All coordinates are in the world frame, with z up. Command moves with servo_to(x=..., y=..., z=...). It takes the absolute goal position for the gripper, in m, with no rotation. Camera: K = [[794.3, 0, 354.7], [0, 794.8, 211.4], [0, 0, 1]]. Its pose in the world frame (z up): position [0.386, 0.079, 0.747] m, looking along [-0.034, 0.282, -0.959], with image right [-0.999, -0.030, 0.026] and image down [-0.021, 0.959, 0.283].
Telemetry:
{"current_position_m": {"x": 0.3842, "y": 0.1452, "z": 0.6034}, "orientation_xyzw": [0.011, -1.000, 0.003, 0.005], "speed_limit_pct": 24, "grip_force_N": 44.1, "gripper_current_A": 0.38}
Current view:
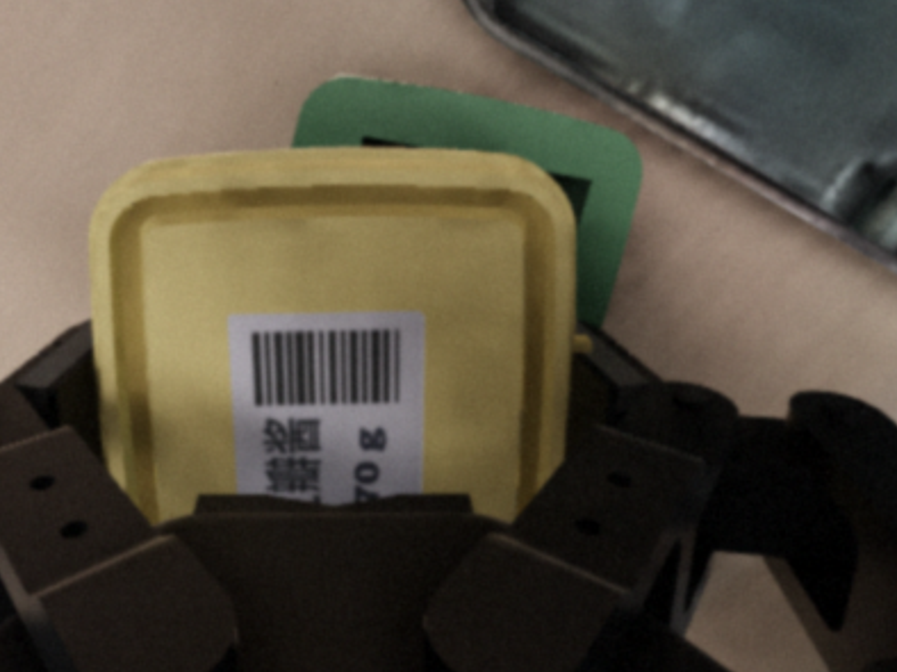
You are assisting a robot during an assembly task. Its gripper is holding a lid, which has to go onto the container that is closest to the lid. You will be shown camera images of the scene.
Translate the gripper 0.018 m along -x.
servo_to(x=0.3662, y=0.1452, z=0.6034)

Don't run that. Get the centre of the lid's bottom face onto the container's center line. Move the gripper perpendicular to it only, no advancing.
servo_to(x=0.3660, y=0.1388, z=0.6034)
